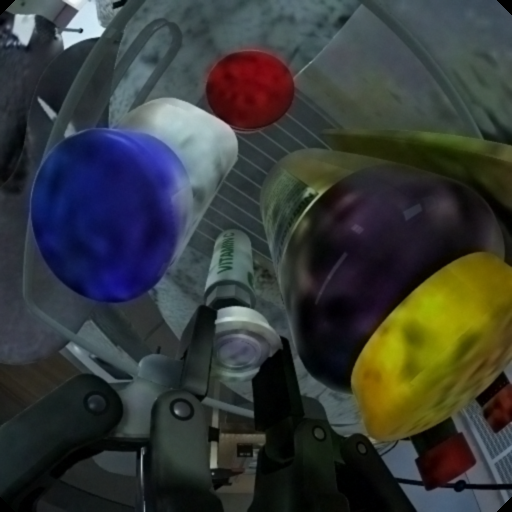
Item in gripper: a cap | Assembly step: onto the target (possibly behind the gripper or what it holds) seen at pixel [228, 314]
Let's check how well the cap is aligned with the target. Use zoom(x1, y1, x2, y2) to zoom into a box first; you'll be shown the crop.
zoom(180, 250, 310, 380)
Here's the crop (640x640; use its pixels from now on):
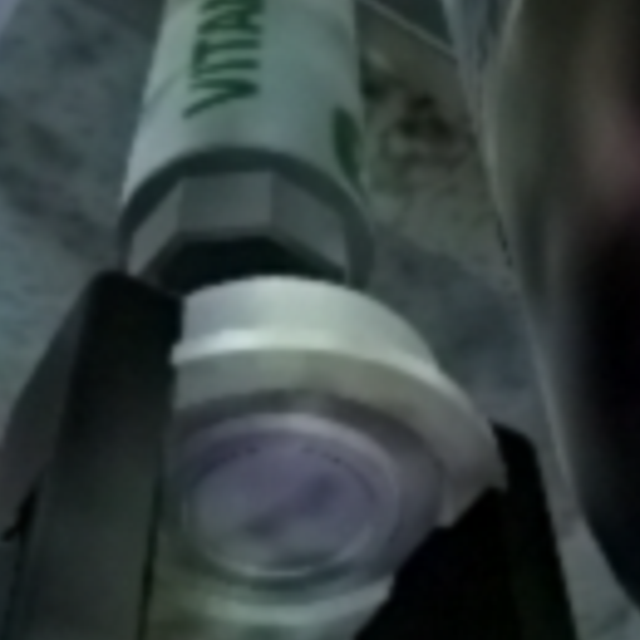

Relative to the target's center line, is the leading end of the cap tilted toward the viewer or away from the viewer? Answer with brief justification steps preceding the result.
If it were straight, the cap would be seen about 45° from end-on
It's seen about 41° from end-on
Its back end leans 45 - 41 = 4° toward the viewer, so its leading end points away from the viewer
So: away

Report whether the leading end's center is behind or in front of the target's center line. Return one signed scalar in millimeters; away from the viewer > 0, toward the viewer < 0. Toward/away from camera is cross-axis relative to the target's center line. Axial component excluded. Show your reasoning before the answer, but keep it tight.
Leading end at (275, 409), target at (240, 315)
Gap along the axis ≈ 19.2 mm
Pushed straight on, it lands at (277, 270)
Its miss has a component of 46.6 px toward the viewer
Scale that way ≈ 7.72 px/mm
Offset = 46.6 / 7.72 = 6.0 mm
So: -6.0

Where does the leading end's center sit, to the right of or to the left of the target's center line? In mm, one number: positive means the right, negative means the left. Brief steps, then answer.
Leading end at (275, 409), target at (240, 315)
Gap along the axis ≈ 19.2 mm
Pushed straight on, it lands at (277, 270)
Its miss has a component of 35.2 px to the right
Scale that way ≈ 10.1 px/mm
Offset = 35.2 / 10.1 = 3.5 mm
So: 3.5

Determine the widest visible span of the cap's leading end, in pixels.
336

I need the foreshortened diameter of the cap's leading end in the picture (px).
248

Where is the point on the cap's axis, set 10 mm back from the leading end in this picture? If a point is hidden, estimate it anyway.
(278, 492)

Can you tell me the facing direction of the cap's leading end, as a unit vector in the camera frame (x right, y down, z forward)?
[-0.09, -0.39, 0.91]

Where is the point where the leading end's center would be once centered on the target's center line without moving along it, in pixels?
(233, 455)
